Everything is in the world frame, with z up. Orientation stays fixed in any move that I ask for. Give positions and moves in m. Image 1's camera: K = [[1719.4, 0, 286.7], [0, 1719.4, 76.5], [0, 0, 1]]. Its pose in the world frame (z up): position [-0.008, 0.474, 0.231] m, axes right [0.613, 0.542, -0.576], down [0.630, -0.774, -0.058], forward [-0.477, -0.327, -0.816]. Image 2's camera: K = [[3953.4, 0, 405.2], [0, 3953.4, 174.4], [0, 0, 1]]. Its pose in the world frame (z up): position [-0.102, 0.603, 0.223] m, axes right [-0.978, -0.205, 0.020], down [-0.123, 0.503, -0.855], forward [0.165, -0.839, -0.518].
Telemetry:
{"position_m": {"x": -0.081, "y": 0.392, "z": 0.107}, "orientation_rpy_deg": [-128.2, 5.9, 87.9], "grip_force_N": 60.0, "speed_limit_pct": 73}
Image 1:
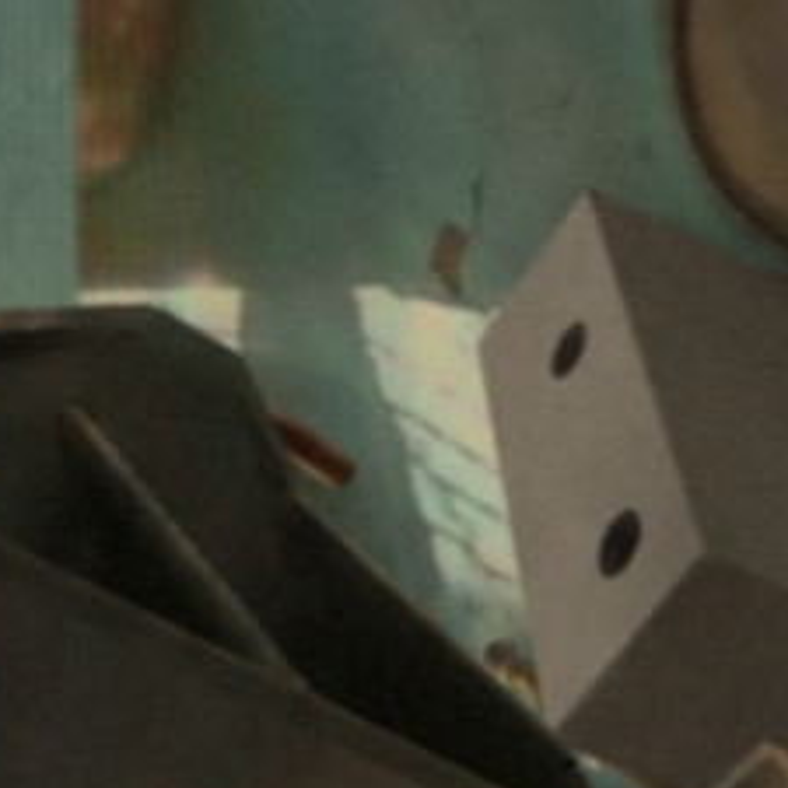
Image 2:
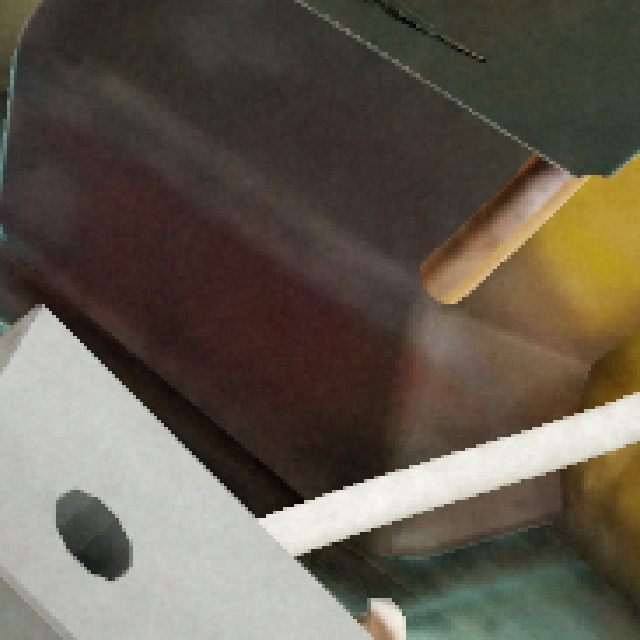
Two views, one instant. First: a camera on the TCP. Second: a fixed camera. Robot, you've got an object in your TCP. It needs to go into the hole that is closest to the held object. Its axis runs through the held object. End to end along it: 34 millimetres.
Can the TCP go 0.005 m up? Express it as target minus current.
{"x": 0.000, "y": 0.000, "z": 0.005}
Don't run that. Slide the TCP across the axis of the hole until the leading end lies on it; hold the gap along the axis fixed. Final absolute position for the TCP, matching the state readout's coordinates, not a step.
{"x": -0.079, "y": 0.399, "z": 0.110}
